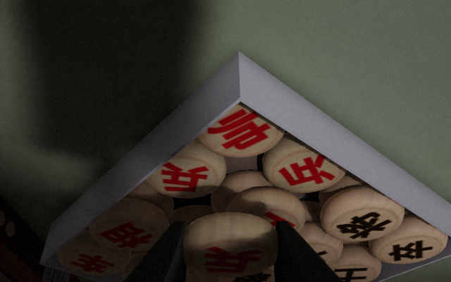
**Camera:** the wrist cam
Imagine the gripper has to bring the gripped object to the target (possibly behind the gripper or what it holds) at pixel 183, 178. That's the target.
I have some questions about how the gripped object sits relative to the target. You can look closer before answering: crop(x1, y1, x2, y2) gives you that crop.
crop(100, 12, 370, 282)
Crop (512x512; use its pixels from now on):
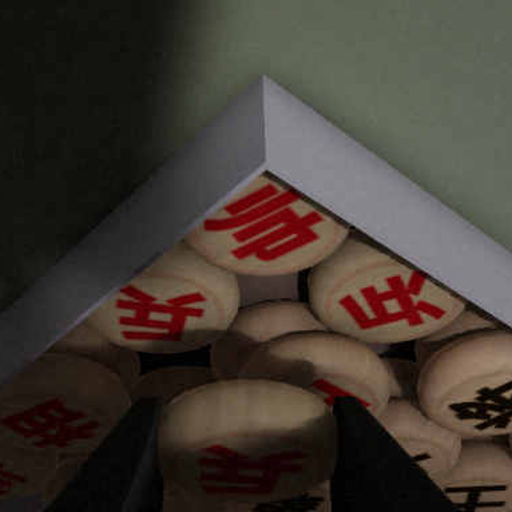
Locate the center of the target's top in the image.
[157, 316]
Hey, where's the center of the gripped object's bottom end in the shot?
[246, 419]
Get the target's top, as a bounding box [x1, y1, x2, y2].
[82, 267, 233, 357]
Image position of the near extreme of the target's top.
[156, 267]
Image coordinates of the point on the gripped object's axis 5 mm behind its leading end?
[247, 451]
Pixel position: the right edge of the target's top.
[234, 318]
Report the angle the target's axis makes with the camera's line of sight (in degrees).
54
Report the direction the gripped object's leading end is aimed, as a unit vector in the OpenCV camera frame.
[-0.01, -0.75, 0.66]
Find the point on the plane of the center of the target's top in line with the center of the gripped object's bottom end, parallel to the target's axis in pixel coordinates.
[245, 302]
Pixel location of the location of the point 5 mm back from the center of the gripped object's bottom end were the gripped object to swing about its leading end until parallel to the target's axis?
[247, 451]
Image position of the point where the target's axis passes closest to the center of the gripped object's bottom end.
[149, 432]
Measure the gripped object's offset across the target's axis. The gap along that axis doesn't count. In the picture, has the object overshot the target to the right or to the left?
It has overshot to the right.
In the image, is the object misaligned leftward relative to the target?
No
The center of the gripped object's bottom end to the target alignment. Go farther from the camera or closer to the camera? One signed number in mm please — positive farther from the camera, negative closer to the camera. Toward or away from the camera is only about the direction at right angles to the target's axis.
4.4
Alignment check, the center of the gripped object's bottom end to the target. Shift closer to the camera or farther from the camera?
Farther
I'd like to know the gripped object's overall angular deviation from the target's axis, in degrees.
0
